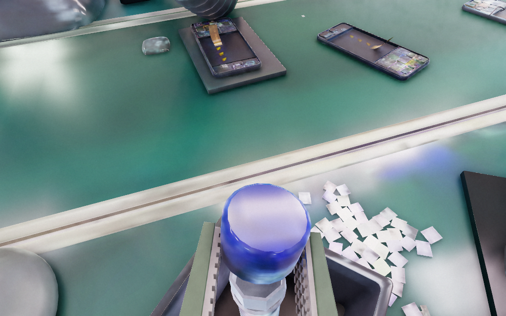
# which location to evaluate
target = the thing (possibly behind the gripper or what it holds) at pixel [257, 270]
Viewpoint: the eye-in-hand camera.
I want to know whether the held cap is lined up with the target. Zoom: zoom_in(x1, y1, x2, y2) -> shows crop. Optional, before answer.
zoom_in(160, 146, 330, 316)
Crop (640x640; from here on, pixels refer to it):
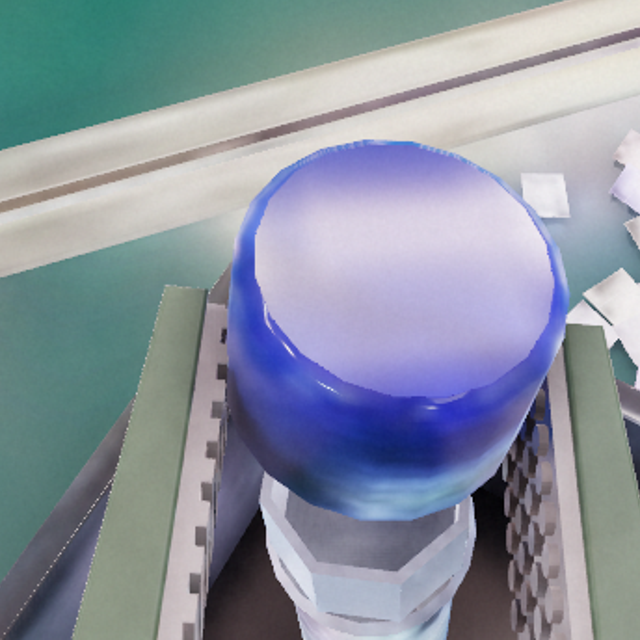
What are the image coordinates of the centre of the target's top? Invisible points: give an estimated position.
(368, 470)
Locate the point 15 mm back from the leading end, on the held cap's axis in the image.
(394, 296)
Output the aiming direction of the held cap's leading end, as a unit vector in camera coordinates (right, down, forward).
[-0.13, 0.71, 0.69]
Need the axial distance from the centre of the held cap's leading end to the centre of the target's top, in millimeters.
26.8
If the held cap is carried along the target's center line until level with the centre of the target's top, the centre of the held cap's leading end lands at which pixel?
(376, 458)
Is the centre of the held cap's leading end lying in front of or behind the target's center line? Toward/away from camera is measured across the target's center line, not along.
Behind
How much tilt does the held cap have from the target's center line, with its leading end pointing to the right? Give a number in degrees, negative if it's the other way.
-9
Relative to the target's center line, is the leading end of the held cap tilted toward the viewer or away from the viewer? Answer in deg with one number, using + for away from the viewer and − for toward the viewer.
-5
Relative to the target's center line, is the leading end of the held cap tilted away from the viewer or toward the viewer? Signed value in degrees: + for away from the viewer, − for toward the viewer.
-5
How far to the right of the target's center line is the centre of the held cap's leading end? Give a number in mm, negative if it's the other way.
1.1
